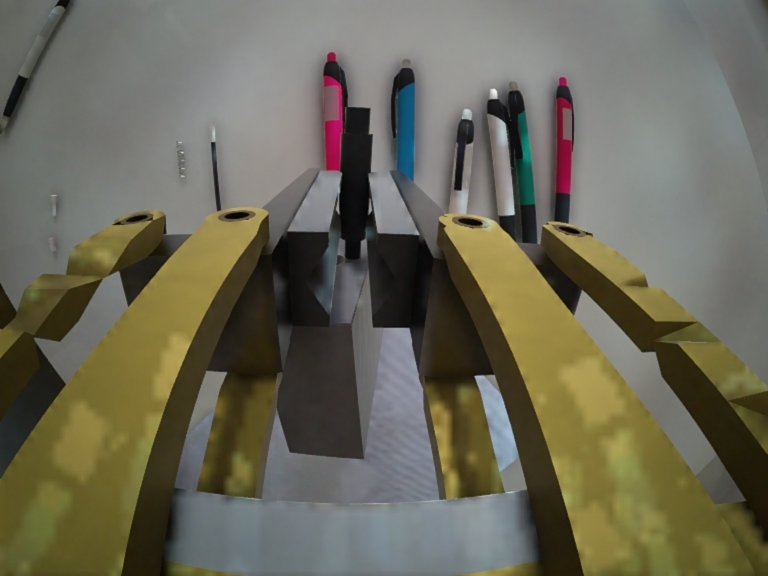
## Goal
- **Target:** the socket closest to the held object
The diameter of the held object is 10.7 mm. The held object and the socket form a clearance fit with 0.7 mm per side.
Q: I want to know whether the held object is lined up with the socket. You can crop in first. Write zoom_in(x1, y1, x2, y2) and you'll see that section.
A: zoom_in(280, 130, 420, 270)
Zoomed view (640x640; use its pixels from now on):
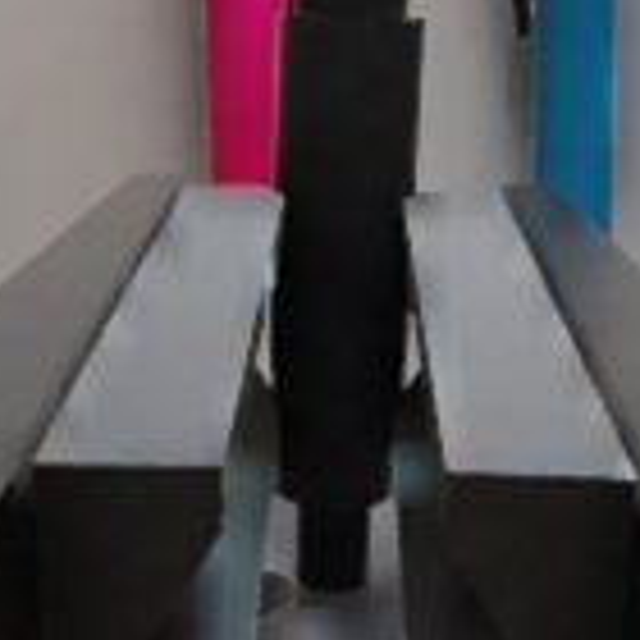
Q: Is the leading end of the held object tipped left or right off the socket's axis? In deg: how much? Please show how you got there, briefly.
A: Leading end at x=332, y=578
30 mm back along its center line: x=343, y=212
If it were straight, that would be at x=311, y=212
The difference has a component of 32.3 px right
At about 13.24 px/mm, that's 32.3 / 13.24 = 2.4 mm
Its rear end leans asin(2.4 / 30) = 5° that way, so its leading end points left
=> 5° left
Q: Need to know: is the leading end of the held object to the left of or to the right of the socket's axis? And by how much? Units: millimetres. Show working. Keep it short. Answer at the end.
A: Leading end at x=332, y=578, socket at x=221, y=595
Gap along the axis ≈ 0.8 mm
Pushed straight in, it lands at x=332, y=588
Its miss has a component of 111.0 px right
Scale that way ≈ 12.28 px/mm
Offset = 111.0 / 12.28 = 9.0 mm
=> 9.0 mm right
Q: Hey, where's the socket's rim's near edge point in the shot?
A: x=221, y=625
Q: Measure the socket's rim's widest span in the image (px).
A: 150
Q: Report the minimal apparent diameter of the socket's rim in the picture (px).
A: 56
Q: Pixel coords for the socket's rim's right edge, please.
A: x=297, y=589
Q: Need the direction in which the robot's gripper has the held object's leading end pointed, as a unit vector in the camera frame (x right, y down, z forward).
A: [-0.06, 0.89, 0.44]
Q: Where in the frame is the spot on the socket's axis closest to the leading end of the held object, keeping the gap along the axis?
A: x=221, y=586
